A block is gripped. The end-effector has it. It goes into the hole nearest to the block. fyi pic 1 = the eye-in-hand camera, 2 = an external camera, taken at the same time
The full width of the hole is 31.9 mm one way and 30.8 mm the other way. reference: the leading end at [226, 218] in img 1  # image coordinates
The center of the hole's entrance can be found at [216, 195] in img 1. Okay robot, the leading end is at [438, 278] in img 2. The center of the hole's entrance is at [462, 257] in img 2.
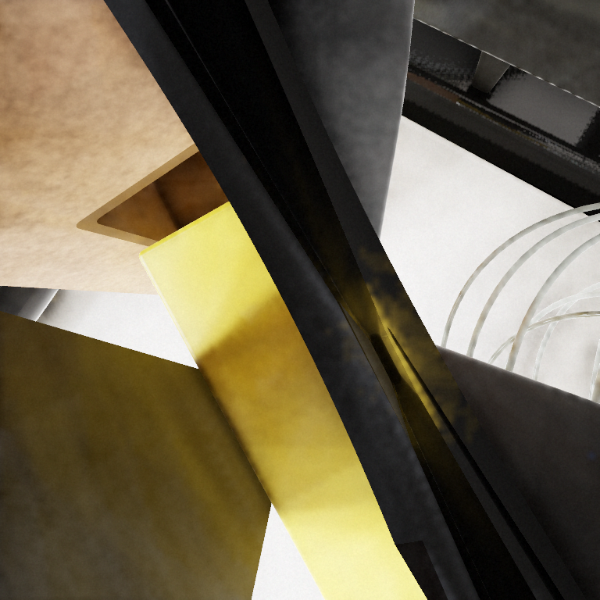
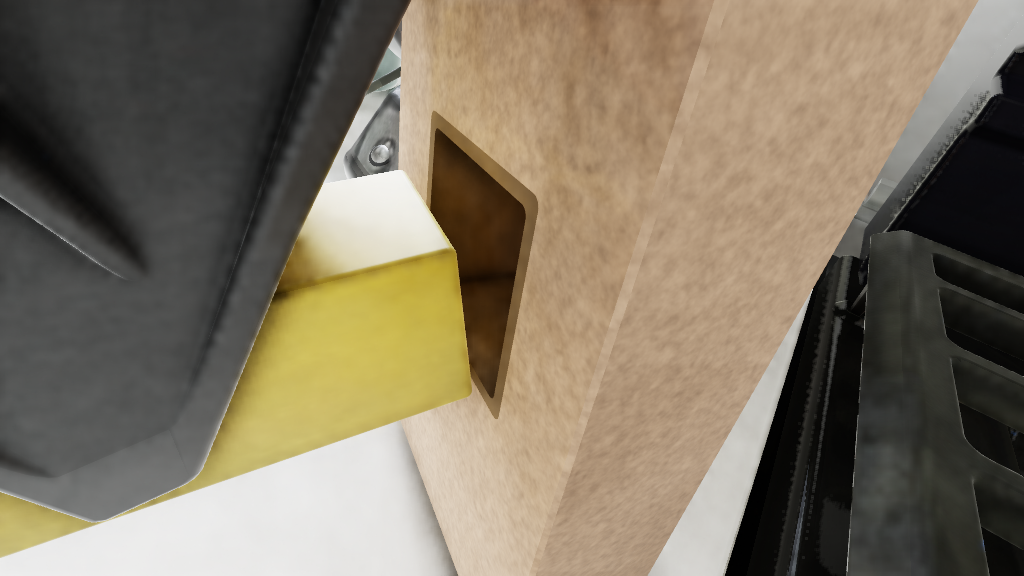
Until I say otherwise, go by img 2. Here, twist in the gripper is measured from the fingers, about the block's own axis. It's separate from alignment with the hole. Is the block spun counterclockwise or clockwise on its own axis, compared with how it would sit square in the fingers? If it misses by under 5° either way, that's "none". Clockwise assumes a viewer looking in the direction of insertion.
none
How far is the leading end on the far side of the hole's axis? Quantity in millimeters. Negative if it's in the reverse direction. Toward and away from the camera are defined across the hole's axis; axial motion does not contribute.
4
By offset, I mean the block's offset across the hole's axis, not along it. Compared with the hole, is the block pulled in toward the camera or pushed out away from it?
Pushed out
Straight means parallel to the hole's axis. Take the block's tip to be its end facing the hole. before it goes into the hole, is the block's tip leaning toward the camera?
yes
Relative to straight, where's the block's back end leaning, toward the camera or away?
It's leaning away from the camera.
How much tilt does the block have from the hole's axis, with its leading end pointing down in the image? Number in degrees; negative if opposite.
-8
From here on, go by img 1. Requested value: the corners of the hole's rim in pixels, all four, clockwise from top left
[93, 222], [262, 107], [306, 176], [188, 250]
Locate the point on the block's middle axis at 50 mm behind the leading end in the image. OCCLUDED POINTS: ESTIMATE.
[338, 436]
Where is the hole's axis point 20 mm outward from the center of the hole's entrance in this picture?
[265, 288]
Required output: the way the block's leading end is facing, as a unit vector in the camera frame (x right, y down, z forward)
[-0.45, -0.89, -0.08]
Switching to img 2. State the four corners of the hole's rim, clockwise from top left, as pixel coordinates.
[435, 125], [527, 209], [492, 402], [425, 286]
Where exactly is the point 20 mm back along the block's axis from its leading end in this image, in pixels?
[306, 313]
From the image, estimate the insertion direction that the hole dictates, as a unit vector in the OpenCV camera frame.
[0.89, -0.13, 0.45]
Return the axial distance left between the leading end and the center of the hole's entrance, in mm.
3 mm
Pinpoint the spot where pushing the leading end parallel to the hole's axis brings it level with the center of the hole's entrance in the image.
[456, 276]
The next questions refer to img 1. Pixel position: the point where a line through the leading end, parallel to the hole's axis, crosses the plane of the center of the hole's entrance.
[219, 205]
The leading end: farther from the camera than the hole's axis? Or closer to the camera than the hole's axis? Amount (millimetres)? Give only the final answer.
farther, 5 mm
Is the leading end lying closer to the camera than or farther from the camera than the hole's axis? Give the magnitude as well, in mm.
farther, 5 mm
